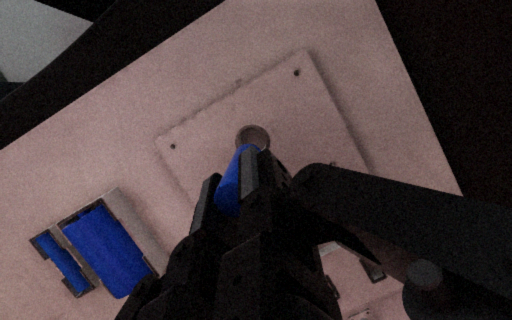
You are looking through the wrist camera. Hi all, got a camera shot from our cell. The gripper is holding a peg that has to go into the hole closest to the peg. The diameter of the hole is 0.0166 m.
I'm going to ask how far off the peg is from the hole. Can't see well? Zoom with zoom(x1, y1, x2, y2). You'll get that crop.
zoom(200, 100, 310, 210)
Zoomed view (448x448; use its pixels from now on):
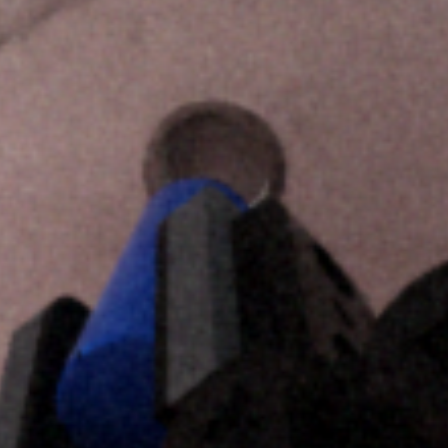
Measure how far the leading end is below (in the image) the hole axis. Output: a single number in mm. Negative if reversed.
3.2
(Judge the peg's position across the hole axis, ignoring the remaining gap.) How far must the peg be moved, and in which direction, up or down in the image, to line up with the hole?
3.2 mm up
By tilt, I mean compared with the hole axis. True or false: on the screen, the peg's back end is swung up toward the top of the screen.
False
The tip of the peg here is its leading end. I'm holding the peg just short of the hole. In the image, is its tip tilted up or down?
Up
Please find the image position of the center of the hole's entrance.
[215, 173]
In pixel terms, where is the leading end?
[198, 232]
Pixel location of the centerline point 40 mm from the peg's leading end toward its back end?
[152, 366]
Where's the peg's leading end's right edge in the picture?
[257, 234]
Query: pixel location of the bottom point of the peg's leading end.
[199, 287]
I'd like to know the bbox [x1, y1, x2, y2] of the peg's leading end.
[140, 176, 257, 287]
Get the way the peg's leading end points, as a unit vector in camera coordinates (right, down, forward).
[0.10, -0.35, 0.93]
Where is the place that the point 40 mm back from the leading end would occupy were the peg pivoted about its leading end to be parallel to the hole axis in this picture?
[173, 323]
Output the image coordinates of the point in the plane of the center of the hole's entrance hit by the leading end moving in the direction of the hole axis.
[209, 193]
